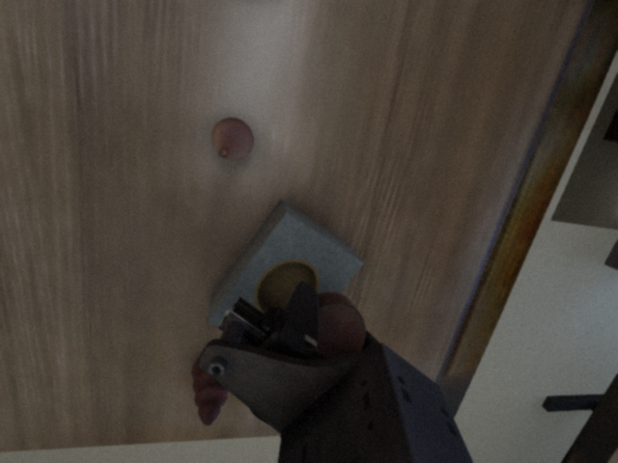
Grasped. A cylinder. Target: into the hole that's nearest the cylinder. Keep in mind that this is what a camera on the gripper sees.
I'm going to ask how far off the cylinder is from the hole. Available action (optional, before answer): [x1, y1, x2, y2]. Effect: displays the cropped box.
[220, 240, 400, 420]
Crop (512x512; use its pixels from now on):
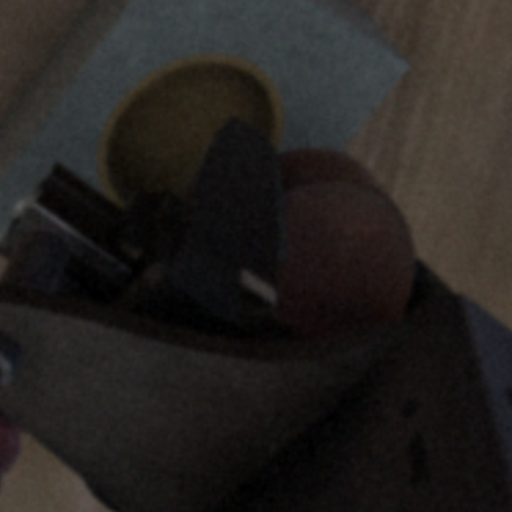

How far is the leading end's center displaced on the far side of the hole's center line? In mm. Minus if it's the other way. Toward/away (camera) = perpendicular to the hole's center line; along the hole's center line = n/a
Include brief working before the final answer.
Leading end at [293, 245], hole at [191, 143]
Gap along the axis ≈ 37.6 mm
Pushed straight in, it lands at [255, 141]
Its miss has a component of 17.2 px away from the camera
Scale that way ≈ 3.76 px/mm
Offset = 17.2 / 3.76 = 4.6 mm
=> 4.6

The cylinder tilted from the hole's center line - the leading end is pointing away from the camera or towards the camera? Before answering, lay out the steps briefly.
If it were straight, the cylinder would be seen about 40° from end-on
It's seen about 26° from end-on
Its tail end leans 40 - 26 = 14° towards the camera, so its leading end points away from the camera
=> Away
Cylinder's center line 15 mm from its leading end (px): [307, 282]
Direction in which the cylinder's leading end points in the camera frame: [-0.11, -0.12, 0.99]
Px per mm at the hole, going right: 4.5
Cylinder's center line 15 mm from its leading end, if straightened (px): [313, 300]
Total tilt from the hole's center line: 14°
